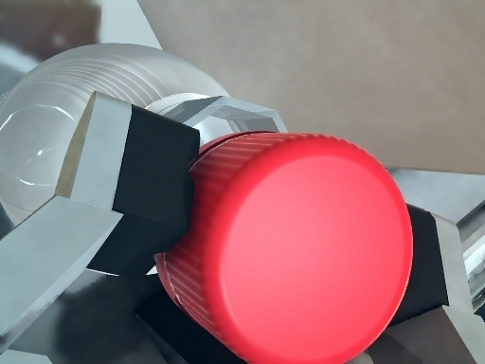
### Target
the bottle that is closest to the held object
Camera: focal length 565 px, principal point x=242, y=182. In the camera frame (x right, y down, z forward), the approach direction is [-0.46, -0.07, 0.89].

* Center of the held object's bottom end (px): x=249, y=232
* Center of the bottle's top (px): x=236, y=175
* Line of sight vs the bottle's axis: 27 deg
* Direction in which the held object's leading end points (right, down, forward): [-0.39, -0.07, 0.92]
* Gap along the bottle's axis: 5 mm
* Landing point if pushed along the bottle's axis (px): x=234, y=227
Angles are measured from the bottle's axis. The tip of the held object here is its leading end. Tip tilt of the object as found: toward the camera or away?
As found, the tip is tilted 4° away from the camera.
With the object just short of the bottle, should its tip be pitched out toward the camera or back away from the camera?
Out toward the camera
